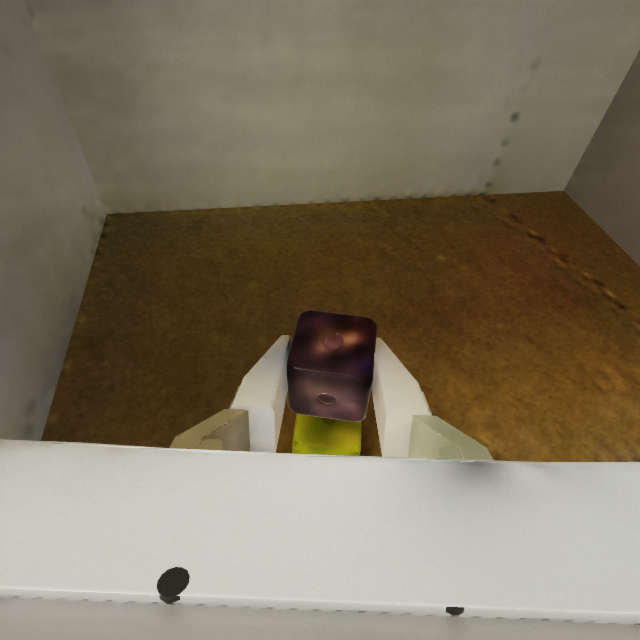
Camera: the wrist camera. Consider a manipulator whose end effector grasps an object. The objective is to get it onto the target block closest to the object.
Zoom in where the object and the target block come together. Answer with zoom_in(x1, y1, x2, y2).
zoom_in(230, 320, 400, 490)
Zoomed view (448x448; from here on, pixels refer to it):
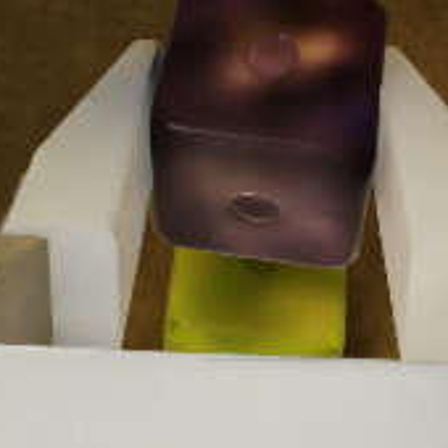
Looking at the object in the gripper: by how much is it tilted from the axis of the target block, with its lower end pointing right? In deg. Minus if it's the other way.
1
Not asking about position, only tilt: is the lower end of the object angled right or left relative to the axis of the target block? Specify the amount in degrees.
1° right
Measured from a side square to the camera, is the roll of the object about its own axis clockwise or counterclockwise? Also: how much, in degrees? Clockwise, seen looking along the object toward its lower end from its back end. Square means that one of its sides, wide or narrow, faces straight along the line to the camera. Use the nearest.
5° clockwise
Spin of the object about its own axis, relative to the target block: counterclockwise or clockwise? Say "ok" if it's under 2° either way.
clockwise
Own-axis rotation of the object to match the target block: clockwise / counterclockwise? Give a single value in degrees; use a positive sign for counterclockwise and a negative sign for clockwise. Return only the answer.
4
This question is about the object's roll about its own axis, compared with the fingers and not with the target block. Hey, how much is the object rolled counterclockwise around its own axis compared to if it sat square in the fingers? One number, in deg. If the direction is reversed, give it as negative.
-7
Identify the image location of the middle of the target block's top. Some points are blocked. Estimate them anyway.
x=259, y=254
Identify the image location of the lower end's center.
x=265, y=178
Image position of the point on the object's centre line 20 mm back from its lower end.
x=269, y=113
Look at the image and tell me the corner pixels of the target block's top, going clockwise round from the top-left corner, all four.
x=186, y=176, x=344, y=190, x=340, y=341, x=166, y=324
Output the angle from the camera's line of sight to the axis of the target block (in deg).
29
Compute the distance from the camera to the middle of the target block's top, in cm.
22.8 cm
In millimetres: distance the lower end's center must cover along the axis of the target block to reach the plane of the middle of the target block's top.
28.0 mm
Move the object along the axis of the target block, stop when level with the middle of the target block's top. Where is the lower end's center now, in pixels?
x=258, y=253
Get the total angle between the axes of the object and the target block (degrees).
1
